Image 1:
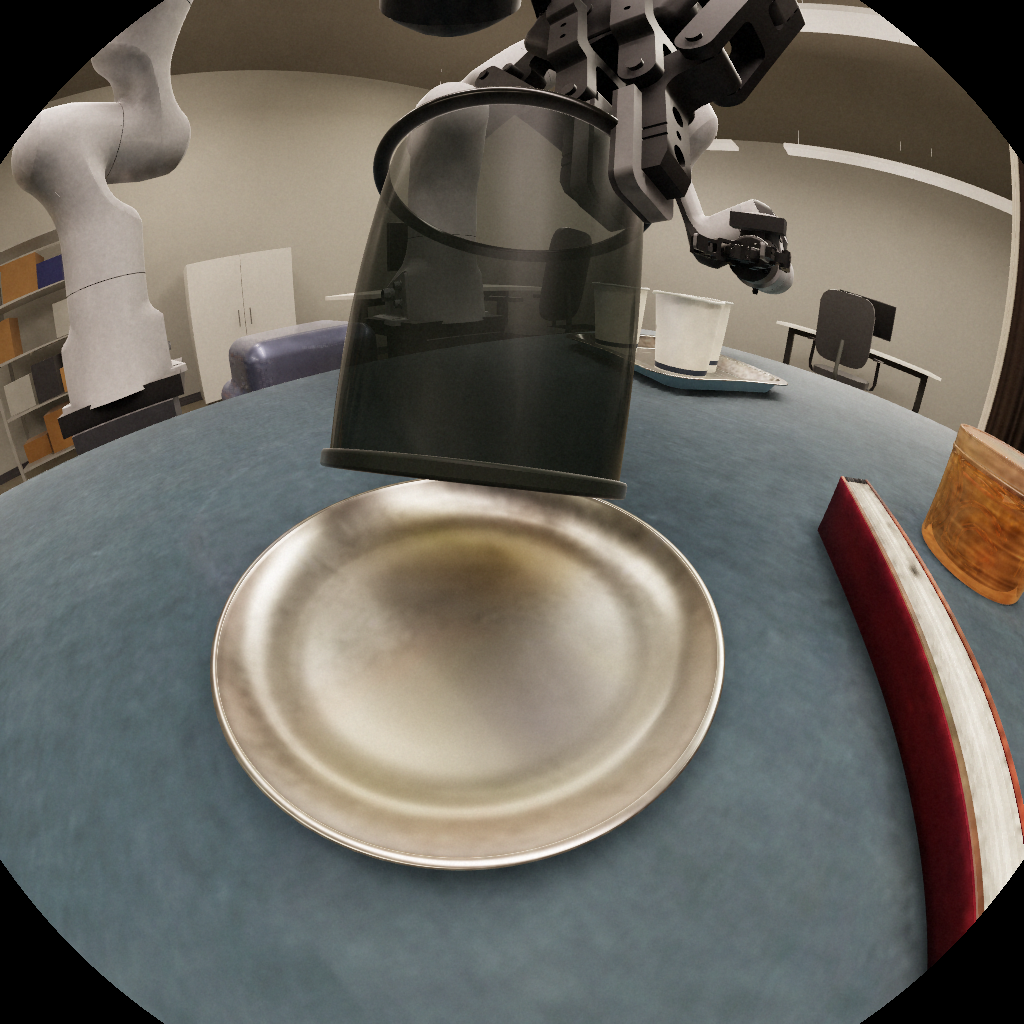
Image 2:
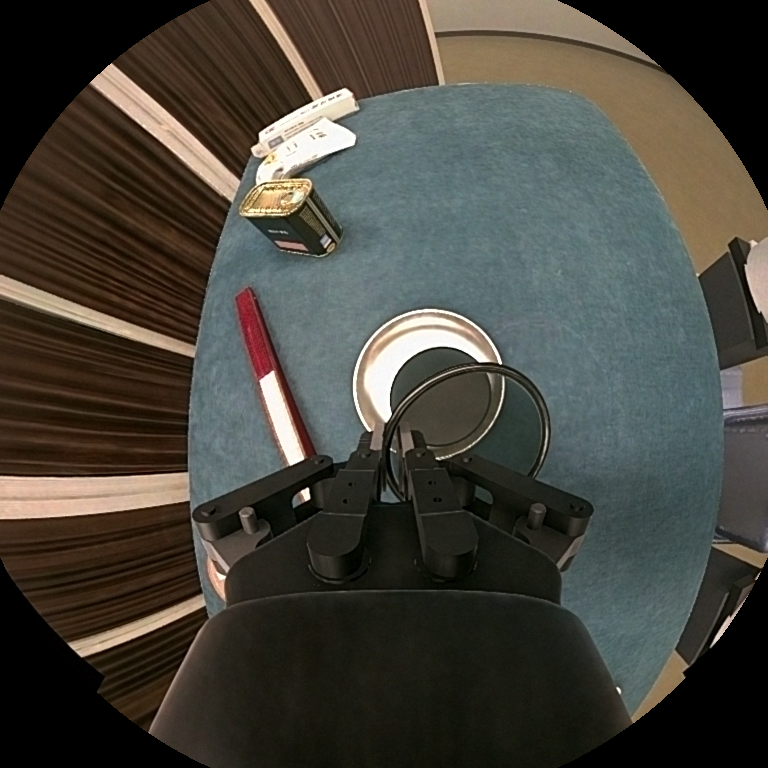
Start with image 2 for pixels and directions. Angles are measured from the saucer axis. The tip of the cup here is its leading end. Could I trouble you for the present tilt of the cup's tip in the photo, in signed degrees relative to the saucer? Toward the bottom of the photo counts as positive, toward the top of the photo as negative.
-23°
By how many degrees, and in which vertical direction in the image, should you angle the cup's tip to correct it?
23° down
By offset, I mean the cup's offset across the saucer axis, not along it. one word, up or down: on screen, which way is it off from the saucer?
down
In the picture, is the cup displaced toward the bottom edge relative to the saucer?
Yes
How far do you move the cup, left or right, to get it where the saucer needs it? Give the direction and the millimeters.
13.6 mm left
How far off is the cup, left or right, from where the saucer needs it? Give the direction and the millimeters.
13.6 mm right
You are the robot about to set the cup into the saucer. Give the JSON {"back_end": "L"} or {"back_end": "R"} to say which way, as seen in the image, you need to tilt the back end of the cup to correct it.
{"back_end": "L"}
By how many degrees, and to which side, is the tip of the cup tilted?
14° to the left
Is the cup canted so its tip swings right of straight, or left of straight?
Left
